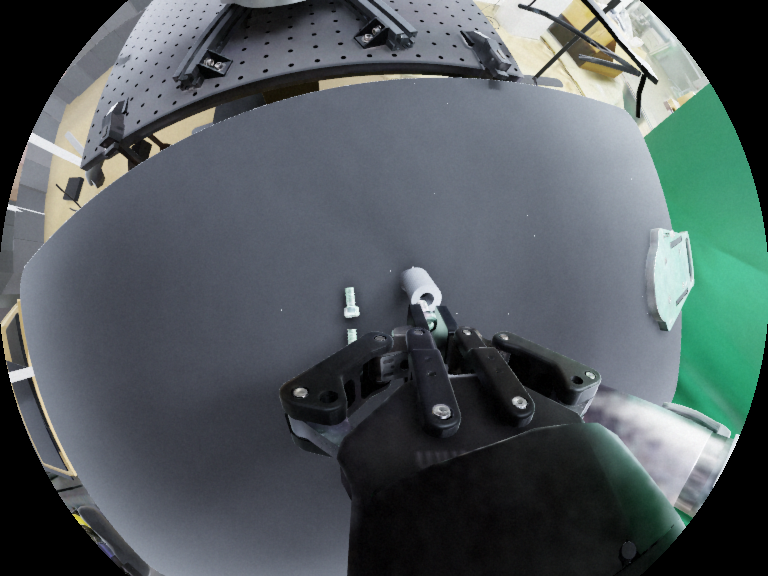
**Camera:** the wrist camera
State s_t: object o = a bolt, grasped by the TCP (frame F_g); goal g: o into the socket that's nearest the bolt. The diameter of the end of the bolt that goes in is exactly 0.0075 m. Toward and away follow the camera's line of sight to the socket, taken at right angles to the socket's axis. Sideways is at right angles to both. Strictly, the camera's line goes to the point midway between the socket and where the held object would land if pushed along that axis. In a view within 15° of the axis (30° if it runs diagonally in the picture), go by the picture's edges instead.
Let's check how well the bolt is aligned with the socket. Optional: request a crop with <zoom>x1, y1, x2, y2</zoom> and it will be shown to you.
<zoom>350, 250, 450, 350</zoom>
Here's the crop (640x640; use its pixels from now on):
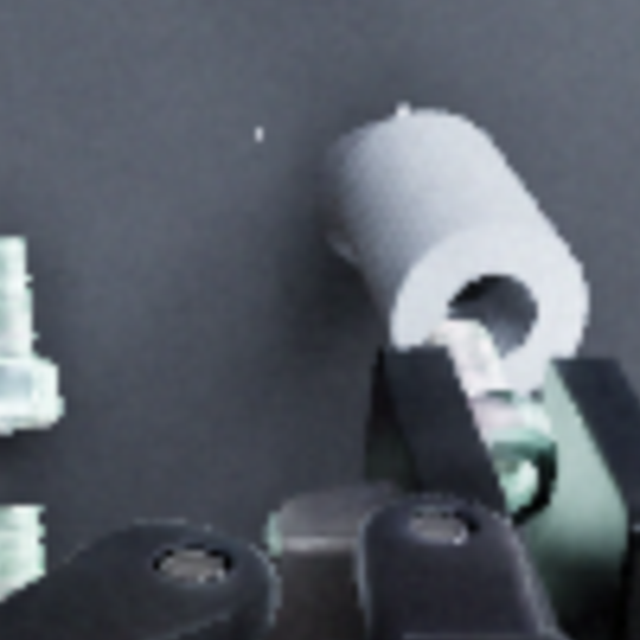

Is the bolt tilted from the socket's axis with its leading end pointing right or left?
right
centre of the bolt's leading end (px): (456, 349)
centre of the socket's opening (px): (490, 317)
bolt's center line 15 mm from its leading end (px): (485, 430)
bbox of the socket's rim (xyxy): [443, 272, 537, 360]
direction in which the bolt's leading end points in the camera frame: [-0.08, -0.49, 0.87]
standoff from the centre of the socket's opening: 3.3 mm
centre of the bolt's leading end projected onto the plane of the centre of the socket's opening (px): (449, 335)
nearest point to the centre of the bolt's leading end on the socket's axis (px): (498, 330)
